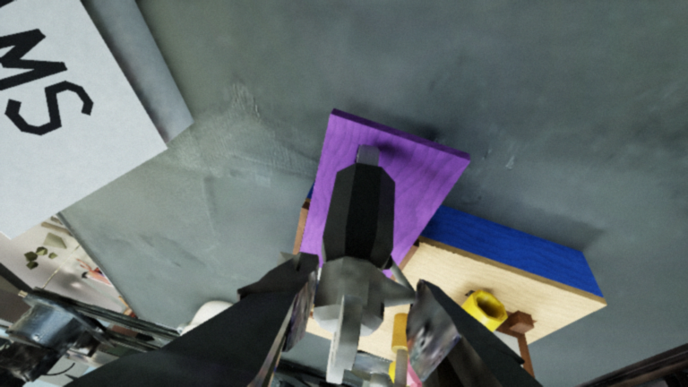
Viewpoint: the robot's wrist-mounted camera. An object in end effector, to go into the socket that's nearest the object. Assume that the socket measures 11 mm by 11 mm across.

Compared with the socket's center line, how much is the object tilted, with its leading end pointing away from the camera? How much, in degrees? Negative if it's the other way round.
-6.1
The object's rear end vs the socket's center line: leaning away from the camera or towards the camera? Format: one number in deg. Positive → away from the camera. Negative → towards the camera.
6.1
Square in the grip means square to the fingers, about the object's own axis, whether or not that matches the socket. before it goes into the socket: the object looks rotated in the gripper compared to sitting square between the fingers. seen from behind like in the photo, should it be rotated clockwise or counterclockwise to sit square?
clockwise
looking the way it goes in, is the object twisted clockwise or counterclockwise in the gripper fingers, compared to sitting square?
counterclockwise
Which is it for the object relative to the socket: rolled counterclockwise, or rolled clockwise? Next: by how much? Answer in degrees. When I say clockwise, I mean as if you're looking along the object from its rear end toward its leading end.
6.1° counterclockwise
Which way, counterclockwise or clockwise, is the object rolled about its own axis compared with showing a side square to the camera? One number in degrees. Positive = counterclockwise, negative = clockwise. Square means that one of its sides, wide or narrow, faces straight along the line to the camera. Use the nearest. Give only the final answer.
-4.4
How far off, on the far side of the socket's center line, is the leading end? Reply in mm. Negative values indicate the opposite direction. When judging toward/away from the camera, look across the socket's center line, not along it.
-7.4
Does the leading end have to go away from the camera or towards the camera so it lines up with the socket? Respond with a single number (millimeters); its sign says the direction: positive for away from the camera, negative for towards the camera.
7.4
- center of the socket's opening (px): (366, 157)
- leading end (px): (368, 150)
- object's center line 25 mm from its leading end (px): (363, 186)
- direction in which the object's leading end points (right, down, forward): [0.14, -0.75, 0.65]
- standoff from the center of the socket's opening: 3.9 mm
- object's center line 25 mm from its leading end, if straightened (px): (359, 180)
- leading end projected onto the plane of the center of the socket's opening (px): (369, 146)
